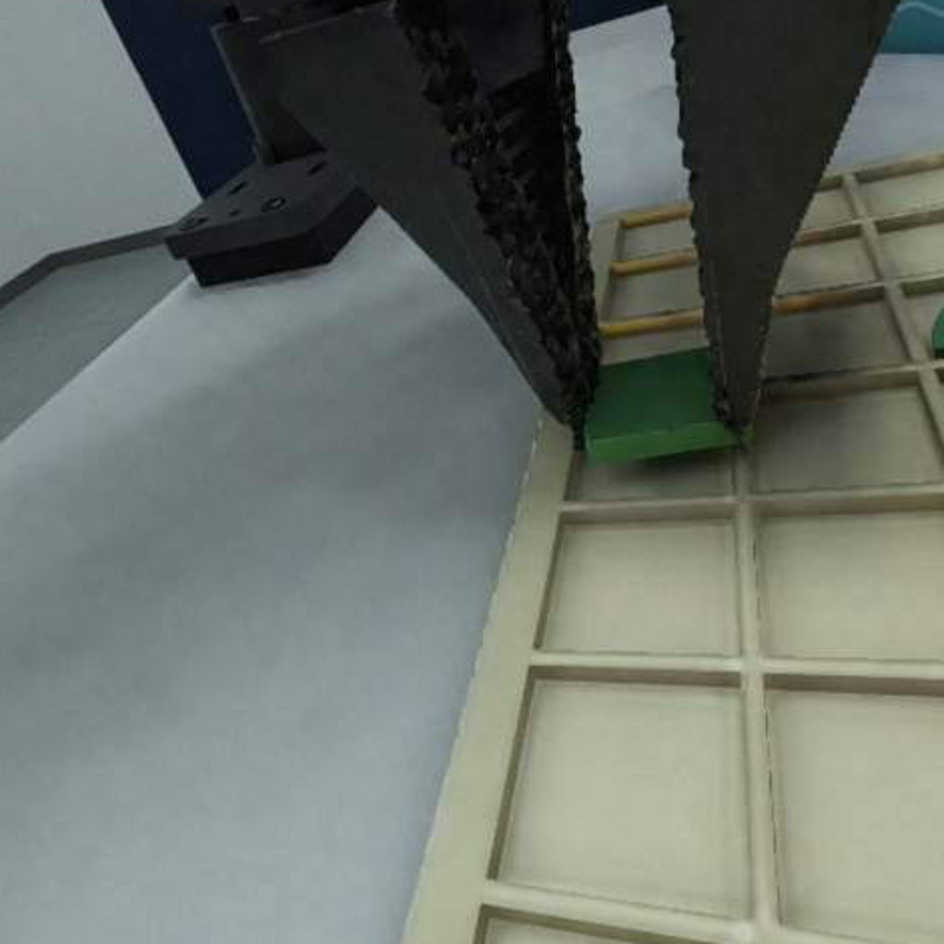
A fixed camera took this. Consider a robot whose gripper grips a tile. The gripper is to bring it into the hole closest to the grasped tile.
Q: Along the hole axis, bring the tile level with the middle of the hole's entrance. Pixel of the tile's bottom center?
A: (660, 429)
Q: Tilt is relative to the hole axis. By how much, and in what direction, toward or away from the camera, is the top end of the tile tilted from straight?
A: 5° away from the camera
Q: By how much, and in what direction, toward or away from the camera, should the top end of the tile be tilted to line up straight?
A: 5° toward the camera
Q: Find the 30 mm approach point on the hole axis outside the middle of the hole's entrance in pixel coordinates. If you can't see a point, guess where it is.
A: (615, 297)
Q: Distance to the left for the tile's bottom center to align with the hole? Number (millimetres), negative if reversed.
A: +2.6
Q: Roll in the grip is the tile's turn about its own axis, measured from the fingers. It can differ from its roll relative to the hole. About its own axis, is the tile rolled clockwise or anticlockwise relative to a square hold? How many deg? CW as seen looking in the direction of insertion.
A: Anticlockwise, 18 deg
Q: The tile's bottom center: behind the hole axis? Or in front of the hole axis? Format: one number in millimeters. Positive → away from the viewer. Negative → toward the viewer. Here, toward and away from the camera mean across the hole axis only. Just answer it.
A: +3.3
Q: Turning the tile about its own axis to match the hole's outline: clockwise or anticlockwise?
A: Clockwise
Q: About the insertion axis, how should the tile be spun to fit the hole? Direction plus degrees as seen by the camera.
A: CW 12°
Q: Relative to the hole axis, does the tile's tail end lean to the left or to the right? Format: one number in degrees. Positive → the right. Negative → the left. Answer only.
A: +3
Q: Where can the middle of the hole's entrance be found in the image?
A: (648, 443)
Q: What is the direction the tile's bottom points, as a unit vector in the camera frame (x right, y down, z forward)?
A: [0.26, 0.85, 0.45]
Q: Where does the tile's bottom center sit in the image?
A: (657, 413)
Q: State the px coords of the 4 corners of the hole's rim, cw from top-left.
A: (581, 404), (728, 389), (734, 493), (561, 501)
